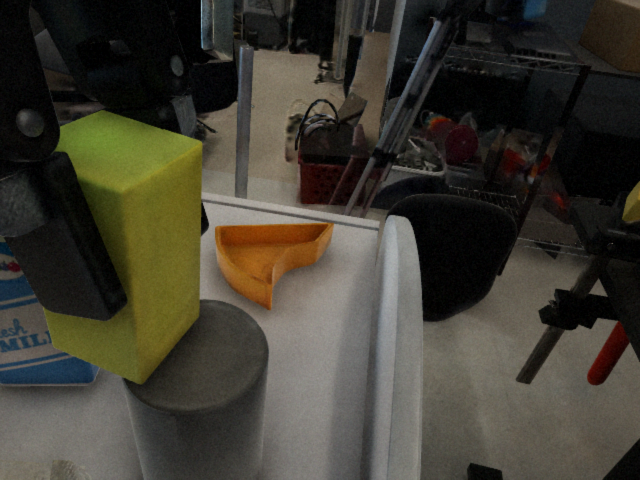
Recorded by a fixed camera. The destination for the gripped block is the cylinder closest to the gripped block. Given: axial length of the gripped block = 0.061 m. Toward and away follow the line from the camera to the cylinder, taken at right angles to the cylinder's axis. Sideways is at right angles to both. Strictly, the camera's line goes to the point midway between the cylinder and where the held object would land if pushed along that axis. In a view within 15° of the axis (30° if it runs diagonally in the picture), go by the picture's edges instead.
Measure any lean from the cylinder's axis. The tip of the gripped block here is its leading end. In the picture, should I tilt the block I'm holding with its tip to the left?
No
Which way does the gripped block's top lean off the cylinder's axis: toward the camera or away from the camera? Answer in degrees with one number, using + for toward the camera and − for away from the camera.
+1
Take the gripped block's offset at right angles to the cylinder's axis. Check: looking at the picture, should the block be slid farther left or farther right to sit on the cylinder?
Farther right
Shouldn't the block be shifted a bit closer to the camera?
Yes
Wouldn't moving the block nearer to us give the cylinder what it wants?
Yes
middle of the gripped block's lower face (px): [131, 331]
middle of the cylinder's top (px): [195, 349]
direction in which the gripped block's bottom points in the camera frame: [-0.17, 0.80, 0.58]
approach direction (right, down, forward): [-0.10, 0.81, 0.58]
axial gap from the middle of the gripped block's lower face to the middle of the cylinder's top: 2.8 mm
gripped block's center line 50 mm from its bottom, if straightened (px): [102, 184]
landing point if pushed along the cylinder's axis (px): [132, 337]
